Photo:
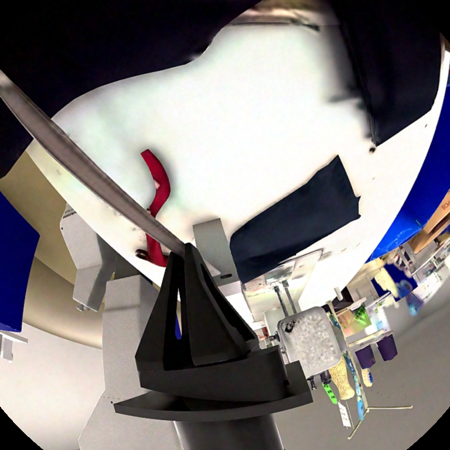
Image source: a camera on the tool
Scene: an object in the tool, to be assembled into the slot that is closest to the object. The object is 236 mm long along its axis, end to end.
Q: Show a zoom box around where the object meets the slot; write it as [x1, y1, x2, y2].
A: [170, 220, 270, 320]
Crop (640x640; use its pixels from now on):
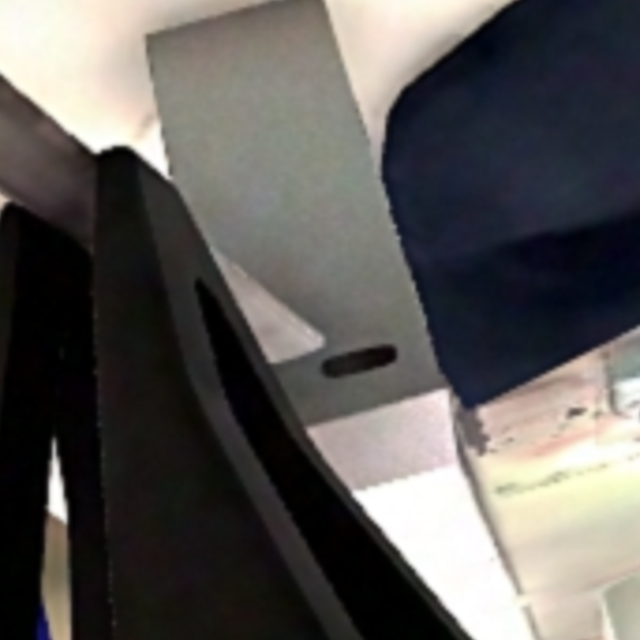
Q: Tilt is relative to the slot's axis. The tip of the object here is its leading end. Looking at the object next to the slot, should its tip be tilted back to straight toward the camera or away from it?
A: Its tip should be tilted back toward the camera.
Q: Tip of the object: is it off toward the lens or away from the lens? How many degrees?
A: Away from the lens, 8°
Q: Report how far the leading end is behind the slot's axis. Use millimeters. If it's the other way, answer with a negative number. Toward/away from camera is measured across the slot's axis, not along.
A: -0.5
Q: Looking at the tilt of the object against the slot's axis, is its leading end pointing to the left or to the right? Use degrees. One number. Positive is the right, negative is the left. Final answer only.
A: +12
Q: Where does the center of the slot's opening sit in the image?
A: [359, 361]
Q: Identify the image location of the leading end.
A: [294, 351]
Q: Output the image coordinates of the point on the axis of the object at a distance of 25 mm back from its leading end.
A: [237, 311]
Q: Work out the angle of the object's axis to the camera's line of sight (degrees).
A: 23
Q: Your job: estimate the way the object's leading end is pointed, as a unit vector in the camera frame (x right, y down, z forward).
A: [0.28, 0.45, 0.85]
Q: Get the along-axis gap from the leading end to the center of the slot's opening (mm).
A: 12.0
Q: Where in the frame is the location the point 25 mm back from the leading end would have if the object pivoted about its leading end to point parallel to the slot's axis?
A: [265, 276]
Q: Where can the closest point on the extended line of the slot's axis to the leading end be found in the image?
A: [349, 330]
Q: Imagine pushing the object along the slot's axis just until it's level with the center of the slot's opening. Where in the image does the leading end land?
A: [306, 381]
